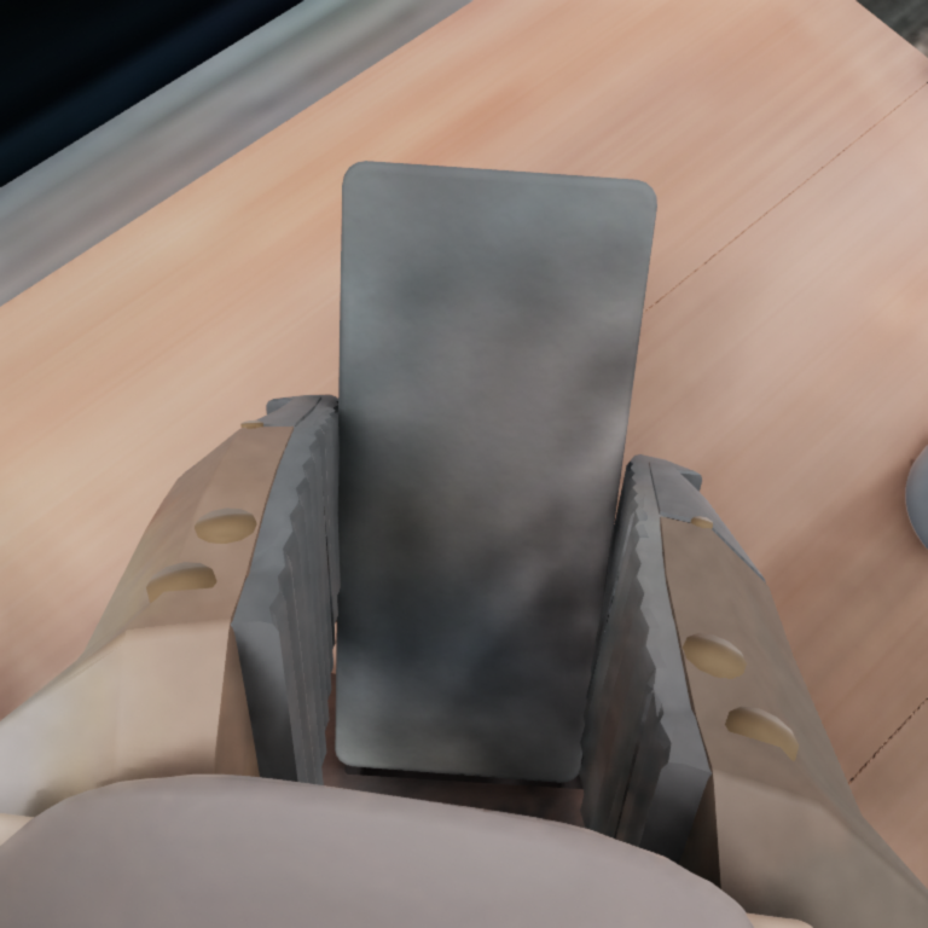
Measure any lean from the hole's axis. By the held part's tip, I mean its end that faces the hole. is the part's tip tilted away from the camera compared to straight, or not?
yes
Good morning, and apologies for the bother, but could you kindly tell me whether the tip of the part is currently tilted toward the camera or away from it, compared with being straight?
Away
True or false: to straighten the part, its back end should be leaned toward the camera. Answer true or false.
false
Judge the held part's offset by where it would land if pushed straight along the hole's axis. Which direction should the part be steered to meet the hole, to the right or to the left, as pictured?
It should be steered to the right.
